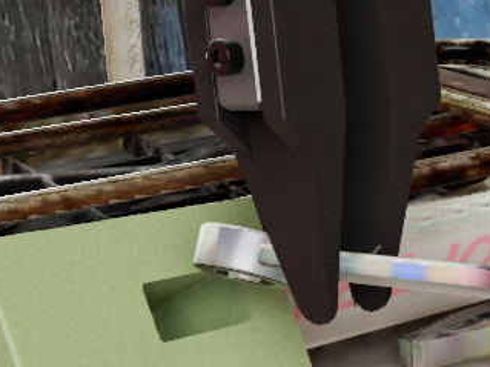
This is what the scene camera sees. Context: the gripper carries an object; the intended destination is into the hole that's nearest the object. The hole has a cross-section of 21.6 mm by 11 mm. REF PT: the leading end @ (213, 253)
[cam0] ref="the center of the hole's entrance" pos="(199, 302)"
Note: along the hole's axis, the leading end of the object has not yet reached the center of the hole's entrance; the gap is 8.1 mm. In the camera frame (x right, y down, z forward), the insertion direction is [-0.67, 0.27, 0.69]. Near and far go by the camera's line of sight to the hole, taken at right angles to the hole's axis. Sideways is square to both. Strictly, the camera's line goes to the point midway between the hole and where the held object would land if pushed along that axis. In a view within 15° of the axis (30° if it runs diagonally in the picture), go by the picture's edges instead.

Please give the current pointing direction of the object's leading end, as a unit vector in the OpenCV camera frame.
[-0.77, -0.12, 0.63]
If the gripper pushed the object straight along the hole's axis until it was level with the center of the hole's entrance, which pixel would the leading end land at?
(188, 267)
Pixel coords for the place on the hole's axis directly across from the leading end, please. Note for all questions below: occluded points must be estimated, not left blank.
(224, 289)
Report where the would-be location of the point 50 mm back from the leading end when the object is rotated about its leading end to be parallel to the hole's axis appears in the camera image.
(397, 147)
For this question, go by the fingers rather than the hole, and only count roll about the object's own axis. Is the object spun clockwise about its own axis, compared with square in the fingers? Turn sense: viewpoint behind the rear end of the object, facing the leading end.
yes
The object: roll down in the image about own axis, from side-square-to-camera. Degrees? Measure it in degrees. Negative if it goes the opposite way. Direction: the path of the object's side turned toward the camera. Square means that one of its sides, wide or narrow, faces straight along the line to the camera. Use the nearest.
-9.0
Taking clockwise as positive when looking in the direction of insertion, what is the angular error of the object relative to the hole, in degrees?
22.3°
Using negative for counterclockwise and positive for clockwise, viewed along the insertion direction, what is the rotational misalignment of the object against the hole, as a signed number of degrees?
+22.3°
